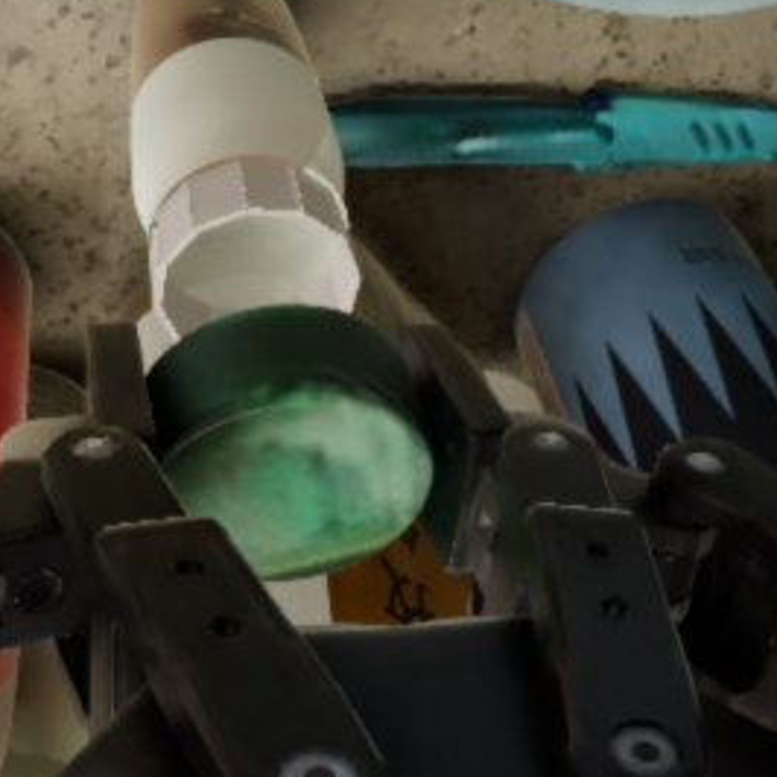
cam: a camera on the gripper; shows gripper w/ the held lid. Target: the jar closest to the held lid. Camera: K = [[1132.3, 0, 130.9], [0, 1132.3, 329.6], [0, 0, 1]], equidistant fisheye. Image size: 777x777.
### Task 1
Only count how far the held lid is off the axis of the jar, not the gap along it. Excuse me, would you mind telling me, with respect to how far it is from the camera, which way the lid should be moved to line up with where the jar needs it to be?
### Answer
Farther from the camera
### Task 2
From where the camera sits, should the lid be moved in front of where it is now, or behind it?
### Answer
behind
